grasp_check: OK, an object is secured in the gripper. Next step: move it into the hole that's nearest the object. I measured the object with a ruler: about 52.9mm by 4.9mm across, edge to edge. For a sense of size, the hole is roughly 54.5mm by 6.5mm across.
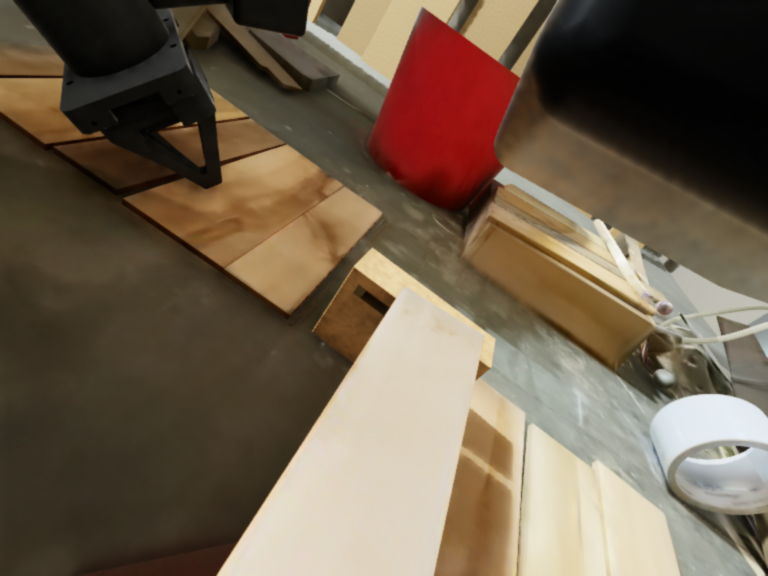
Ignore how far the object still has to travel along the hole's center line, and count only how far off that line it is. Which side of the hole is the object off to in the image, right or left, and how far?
Right, 20.4 mm
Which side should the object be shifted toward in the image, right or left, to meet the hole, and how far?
Left, 20.4 mm
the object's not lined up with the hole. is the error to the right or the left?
to the right
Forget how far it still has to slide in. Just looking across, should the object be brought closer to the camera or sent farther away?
farther away
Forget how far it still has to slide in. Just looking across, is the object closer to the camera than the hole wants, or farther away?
closer
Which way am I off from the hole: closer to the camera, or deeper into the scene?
Closer to the camera.
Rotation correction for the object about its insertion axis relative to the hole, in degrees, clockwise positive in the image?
+7
